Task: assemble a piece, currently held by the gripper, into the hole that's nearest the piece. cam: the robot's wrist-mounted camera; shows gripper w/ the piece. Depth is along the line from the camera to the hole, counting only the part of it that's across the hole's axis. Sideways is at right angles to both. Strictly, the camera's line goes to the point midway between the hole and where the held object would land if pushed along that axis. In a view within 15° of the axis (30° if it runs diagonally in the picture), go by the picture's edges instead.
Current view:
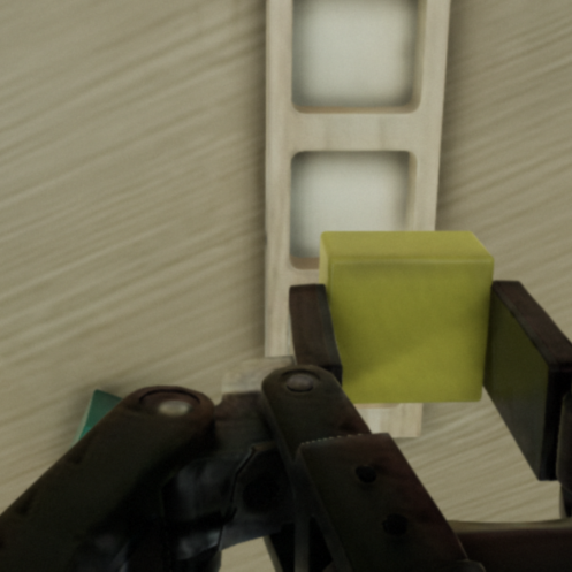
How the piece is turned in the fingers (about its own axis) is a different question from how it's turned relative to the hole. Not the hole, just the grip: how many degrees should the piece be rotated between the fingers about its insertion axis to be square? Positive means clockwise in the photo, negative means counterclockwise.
-1.7°
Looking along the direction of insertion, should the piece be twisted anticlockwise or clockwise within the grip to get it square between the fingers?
anticlockwise
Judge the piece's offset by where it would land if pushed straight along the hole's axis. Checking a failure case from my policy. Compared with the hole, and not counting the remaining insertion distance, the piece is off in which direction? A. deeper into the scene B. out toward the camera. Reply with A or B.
B
